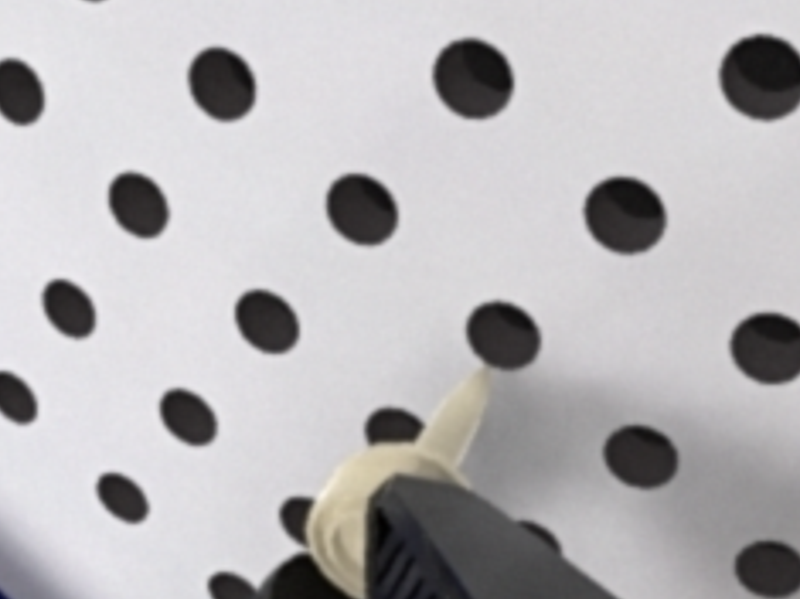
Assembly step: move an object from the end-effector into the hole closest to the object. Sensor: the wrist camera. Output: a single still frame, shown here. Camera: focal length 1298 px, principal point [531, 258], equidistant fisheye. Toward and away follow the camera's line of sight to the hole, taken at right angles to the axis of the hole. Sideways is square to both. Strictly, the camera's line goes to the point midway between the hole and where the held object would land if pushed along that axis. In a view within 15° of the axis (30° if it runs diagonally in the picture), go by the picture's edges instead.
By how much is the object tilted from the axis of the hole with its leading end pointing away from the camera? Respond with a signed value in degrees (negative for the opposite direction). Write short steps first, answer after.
Leading end at [490, 363]
20 mm back along its center line: [436, 454]
If it were straight, that would be at [437, 446]
The difference has a component of 7.1 px away from the camera
At about 6.59 px/mm, that's 7.1 / 6.59 = 1.1 mm
Its tail end leans asin(1.1 / 20) = 3° that way, so its leading end points toward the camera
So: -3
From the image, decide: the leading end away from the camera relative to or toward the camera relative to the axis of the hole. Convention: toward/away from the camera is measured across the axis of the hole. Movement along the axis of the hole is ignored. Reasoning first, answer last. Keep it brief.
Leading end at [490, 363], hole at [503, 336]
Gap along the axis ≈ 2.8 mm
Pushed straight in, it lands at [497, 352]
Its miss has a component of 17.1 px away from the camera
Scale that way ≈ 6.36 px/mm
Offset = 17.1 / 6.36 = 2.7 mm
So: Away
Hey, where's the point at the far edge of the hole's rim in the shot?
[485, 363]
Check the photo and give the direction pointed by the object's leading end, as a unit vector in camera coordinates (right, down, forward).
[0.29, -0.47, 0.83]
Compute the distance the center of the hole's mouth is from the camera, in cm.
16.8 cm
